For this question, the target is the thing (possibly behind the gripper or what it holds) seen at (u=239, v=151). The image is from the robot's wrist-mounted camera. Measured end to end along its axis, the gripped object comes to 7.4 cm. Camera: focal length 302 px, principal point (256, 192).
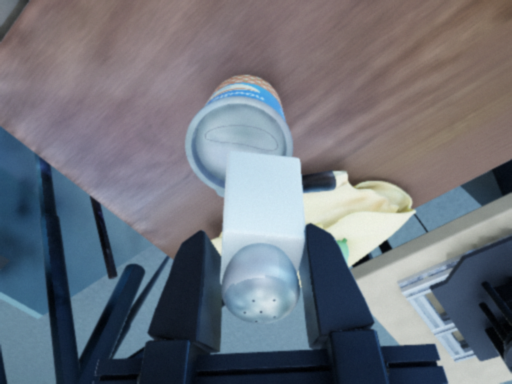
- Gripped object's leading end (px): (259, 185)
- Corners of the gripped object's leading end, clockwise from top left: (228, 149), (300, 157), (287, 217), (223, 211)
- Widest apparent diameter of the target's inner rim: 95 px
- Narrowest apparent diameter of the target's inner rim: 86 px
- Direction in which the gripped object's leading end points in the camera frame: [0.01, -0.53, 0.85]
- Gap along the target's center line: 3.9 cm
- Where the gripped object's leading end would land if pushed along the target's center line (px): (259, 153)
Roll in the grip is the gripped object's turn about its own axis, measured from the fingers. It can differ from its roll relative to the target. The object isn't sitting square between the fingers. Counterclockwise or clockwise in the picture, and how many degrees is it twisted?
Clockwise, 12°
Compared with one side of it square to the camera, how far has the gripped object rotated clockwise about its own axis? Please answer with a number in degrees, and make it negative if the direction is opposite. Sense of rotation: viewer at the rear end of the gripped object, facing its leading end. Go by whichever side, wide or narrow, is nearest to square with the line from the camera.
+7
